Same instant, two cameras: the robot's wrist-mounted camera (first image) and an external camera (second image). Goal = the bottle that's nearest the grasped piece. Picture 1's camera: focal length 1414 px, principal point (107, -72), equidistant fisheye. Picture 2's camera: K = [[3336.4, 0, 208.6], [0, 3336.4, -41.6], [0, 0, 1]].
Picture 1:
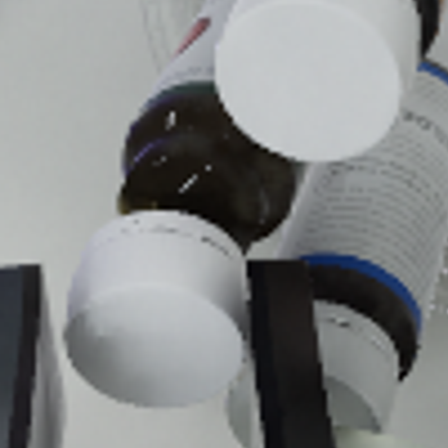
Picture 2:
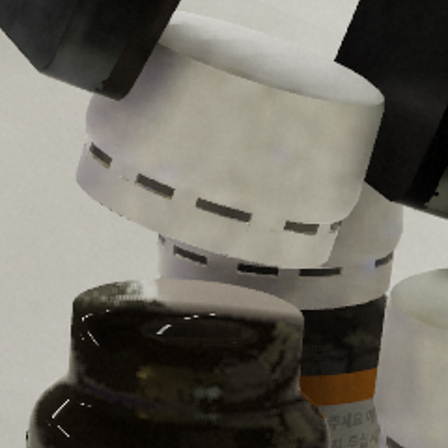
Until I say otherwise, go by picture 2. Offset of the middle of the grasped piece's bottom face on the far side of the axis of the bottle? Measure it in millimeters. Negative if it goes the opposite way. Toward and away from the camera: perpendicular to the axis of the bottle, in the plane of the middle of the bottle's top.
-2.3
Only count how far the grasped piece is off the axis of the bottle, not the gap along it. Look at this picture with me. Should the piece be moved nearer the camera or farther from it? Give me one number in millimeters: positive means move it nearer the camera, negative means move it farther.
-2.3 mm
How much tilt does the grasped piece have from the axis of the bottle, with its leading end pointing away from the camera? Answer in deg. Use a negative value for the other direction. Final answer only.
-1
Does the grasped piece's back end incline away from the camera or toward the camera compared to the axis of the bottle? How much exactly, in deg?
away, 1°
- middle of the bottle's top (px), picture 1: (185, 218)
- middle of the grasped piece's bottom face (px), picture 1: (163, 272)
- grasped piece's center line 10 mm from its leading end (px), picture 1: (156, 330)
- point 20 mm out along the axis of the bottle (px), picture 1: (132, 320)
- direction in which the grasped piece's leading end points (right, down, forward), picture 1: [0.11, -0.49, 0.86]
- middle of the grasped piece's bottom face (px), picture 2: (201, 217)
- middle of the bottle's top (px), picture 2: (188, 311)
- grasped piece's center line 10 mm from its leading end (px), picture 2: (241, 96)
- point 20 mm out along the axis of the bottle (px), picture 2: (205, 62)
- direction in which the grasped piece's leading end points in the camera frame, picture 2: [-0.31, 0.94, 0.15]
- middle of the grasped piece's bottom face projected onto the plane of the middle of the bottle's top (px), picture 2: (194, 319)
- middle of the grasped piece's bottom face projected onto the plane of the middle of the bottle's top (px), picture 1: (184, 232)
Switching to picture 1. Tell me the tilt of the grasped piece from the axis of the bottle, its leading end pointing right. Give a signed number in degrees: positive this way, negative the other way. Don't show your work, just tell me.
-14
